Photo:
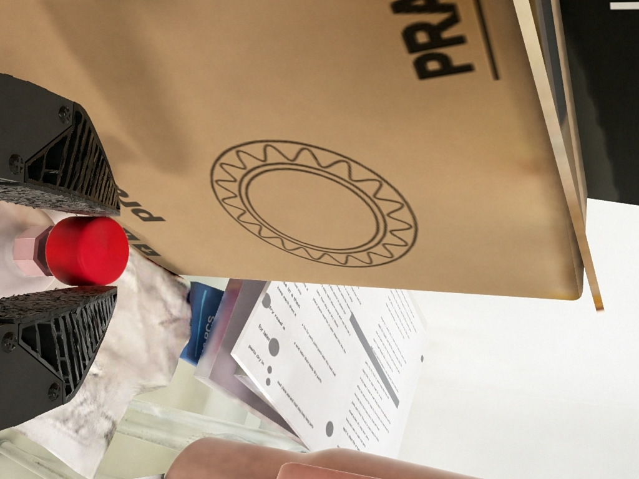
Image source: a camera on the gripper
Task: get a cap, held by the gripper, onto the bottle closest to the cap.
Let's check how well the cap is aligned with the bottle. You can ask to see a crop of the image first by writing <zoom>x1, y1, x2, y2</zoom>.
<zoom>10, 180, 130, 300</zoom>
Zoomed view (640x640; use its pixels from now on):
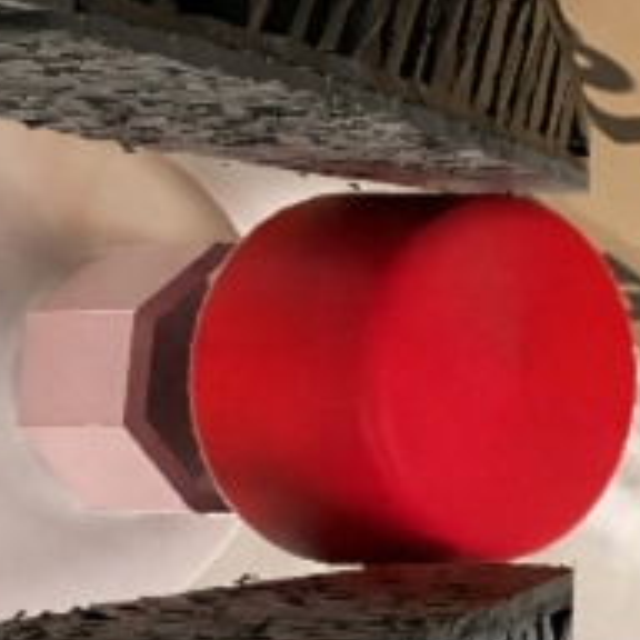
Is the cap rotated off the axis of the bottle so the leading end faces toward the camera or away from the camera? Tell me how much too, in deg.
Toward, 9°
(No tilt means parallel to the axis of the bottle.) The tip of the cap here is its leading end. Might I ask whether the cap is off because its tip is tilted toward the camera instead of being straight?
Yes
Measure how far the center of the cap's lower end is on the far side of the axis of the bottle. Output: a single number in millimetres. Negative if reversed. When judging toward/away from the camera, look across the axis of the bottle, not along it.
0
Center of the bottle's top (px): [258, 378]
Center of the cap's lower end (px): [331, 378]
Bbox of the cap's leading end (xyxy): [175, 193, 471, 564]
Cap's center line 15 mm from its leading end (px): [513, 377]
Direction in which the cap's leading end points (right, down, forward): [-0.93, 0.01, 0.37]
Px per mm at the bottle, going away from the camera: 14.0
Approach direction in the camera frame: [-0.86, 0.01, 0.51]
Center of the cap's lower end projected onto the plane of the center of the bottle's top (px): [261, 378]
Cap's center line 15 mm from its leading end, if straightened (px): [484, 379]
